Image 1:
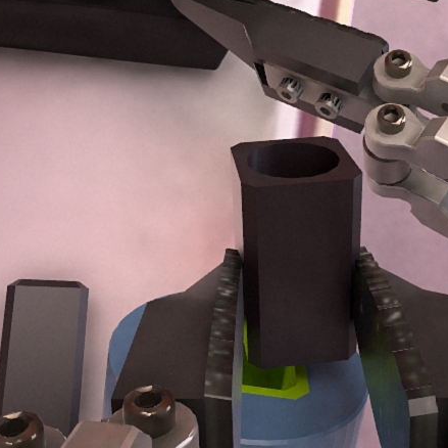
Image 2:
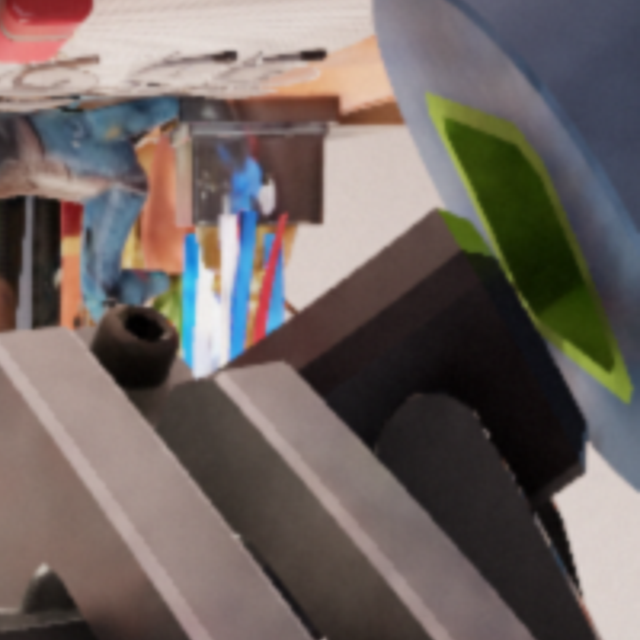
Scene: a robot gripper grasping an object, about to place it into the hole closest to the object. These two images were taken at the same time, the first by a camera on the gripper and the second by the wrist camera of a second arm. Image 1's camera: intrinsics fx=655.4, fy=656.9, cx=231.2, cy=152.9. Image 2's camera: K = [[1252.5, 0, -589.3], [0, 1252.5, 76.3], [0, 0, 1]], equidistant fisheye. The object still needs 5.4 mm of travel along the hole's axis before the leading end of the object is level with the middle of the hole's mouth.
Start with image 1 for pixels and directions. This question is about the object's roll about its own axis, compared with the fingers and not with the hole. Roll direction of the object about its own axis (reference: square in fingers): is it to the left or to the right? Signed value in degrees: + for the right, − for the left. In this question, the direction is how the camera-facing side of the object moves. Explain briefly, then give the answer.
Across its leading end, its midline runs from (245,343) to (342,332)
Square in the fingers, that would run from (245,338) to (343,337)
So it's rolled about 8° to the right
Final answer: 8
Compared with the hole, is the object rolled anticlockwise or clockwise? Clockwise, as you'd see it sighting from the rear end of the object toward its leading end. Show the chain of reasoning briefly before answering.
Across its leading end, its midline runs from (245,343) to (342,332)
Matched to the hole, that would run from (245,338) to (343,337)
So it's rolled about 8° anticlockwise
Final answer: Anticlockwise
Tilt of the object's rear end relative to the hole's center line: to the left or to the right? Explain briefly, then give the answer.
Leading end at (294,338)
30 mm back along its center line: (293,203)
If it were straight, that would be at (320,198)
The difference has a component of 26.1 px to the left
At about 5.4 px/mm, that's 26.1 / 5.4 = 4.8 mm
Its rear end leans asin(4.8 / 30) = 9° that way, so its leading end points to the right
Final answer: Left
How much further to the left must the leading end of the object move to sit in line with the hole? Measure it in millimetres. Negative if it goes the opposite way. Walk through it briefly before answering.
Leading end at (294,338), hole at (240,351)
Gap along the axis ≈ 5.4 mm
Pushed straight in, it lands at (289,361)
Its miss has a component of 50.8 px to the right
Scale that way ≈ 4.93 px/mm
Offset = 50.8 / 4.93 = 10.3 mm
Final answer: 10.3
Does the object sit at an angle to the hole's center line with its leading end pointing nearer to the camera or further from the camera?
Further
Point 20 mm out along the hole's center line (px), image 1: (254,262)
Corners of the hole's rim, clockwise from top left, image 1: (190,316), (290,330), (297,392), (180,376)
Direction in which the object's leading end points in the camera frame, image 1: [0.04, 0.93, 0.37]
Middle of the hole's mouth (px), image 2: (528,239)
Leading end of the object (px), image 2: (529,318)
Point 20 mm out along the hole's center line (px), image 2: (346,369)
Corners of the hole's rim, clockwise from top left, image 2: (434,112), (527,149), (623,384), (526,310)
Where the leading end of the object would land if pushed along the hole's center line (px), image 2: (580,279)
